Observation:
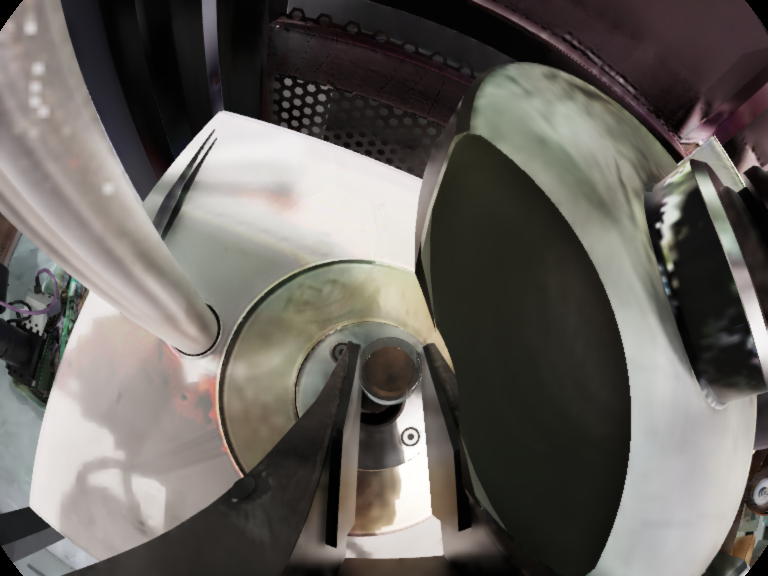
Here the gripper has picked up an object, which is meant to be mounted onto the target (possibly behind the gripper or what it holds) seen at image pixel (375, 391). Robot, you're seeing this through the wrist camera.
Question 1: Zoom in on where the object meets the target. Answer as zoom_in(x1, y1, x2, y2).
zoom_in(310, 330, 450, 470)
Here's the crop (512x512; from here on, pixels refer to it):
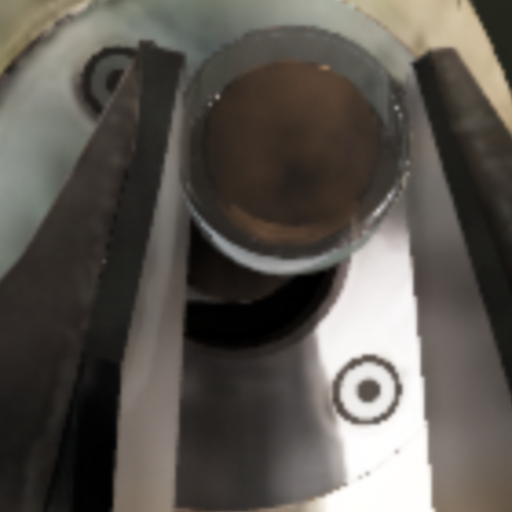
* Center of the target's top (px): [237, 224]
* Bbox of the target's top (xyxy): [159, 147, 314, 302]
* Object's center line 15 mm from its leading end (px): [292, 141]
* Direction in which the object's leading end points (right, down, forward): [-0.01, 0.45, 0.89]
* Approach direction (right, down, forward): [-0.27, 0.36, 0.89]
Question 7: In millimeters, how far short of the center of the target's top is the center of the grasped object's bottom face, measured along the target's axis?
Unclear from nearly end-on: probably 0 to 12 mm. A look from the side would settle it.
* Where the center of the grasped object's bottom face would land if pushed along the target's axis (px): [275, 173]
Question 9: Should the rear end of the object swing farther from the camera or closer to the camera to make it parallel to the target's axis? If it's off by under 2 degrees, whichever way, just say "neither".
Farther
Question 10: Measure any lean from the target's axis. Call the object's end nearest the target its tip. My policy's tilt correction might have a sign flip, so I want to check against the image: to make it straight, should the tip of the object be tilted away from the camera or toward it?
The tip should be tilted toward the camera.
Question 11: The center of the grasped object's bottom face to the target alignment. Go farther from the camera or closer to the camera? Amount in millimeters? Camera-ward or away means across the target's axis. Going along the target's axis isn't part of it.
Closer, 6.1 mm
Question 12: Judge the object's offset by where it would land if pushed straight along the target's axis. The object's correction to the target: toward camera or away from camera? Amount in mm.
Toward camera, 6.1 mm.
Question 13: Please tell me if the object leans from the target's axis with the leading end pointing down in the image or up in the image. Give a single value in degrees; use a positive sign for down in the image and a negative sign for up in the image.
9
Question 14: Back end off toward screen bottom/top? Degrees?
Toward screen top, 9°
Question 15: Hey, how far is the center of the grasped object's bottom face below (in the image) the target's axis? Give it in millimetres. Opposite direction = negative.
-4.7
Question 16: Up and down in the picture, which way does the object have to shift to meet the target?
Down
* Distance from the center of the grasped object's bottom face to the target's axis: 7.7 mm
